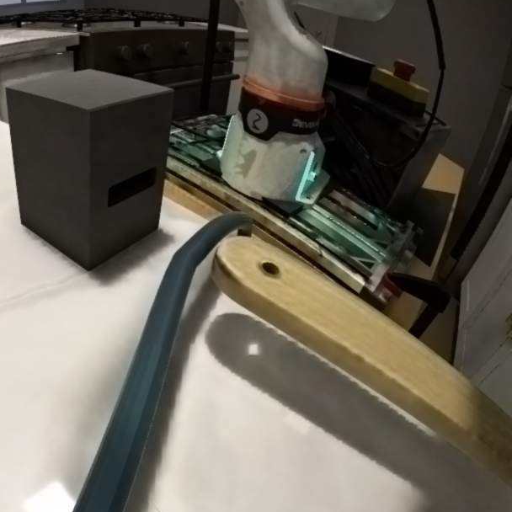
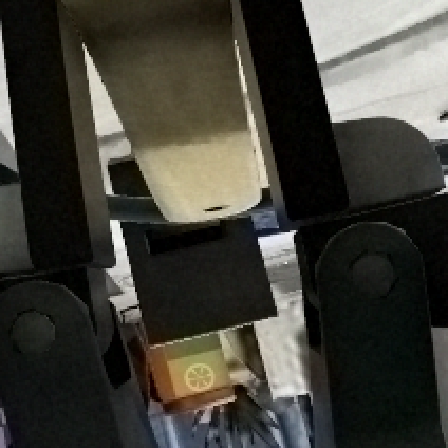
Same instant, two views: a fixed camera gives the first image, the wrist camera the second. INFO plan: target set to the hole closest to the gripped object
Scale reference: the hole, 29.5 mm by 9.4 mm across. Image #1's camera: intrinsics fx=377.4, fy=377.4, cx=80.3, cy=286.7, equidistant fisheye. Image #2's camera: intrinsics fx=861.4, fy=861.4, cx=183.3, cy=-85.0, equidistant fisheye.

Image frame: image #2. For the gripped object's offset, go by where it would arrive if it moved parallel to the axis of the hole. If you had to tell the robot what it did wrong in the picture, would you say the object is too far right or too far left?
I'd say it's too far right.
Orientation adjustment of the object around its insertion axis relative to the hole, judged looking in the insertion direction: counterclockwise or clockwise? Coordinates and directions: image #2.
counterclockwise
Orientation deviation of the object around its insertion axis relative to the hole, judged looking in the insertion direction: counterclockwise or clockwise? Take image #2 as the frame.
clockwise
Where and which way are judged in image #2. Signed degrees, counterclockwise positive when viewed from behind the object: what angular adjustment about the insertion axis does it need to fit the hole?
+3.4
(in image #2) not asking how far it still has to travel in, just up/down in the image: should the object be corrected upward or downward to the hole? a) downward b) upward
a
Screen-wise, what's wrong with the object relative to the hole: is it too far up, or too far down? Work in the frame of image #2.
It's too far up on the screen.
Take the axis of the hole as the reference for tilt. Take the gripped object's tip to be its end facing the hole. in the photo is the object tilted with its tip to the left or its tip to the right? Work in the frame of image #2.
right
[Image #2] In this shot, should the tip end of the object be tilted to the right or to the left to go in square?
It should be tilted to the left.
